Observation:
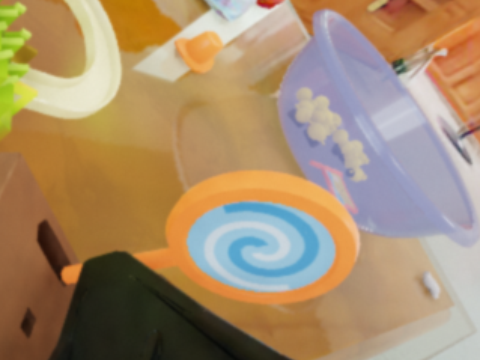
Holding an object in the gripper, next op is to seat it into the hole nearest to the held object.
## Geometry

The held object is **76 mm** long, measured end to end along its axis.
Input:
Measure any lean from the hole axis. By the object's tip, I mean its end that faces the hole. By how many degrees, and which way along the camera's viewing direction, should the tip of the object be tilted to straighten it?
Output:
7° toward the camera
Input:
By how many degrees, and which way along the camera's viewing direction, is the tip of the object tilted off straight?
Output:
7° away from the camera
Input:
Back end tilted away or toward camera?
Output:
toward
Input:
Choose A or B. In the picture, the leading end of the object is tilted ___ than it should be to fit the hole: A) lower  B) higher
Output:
A
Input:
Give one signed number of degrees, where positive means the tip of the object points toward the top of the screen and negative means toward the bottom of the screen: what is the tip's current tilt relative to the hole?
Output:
-10
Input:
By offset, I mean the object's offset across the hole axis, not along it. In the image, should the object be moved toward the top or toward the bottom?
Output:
Top
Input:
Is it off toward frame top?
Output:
No
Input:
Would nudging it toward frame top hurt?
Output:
No
